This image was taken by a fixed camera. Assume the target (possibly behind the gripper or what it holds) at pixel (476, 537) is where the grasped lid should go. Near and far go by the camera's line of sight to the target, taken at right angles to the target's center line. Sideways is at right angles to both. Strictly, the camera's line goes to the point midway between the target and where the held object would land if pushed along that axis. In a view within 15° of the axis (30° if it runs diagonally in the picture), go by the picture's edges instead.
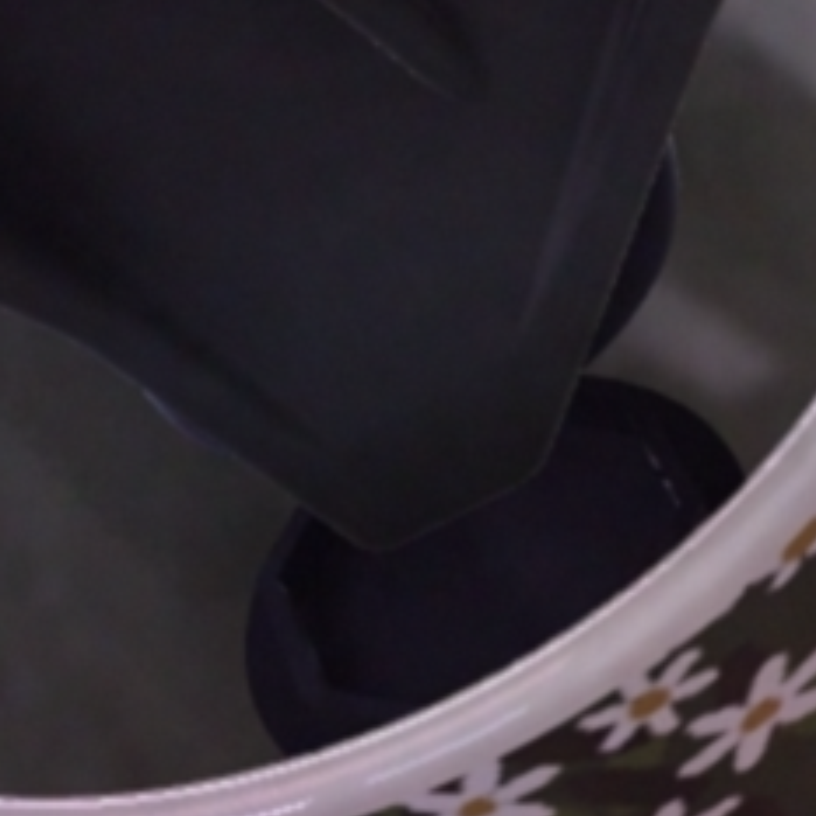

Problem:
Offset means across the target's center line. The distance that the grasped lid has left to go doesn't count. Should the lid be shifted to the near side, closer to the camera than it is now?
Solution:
Yes
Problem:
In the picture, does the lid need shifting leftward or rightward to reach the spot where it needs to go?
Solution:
It needs shifting leftward.
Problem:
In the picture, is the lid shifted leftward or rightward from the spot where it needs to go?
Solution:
It's shifted rightward.
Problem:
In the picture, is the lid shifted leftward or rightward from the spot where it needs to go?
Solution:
It's shifted rightward.
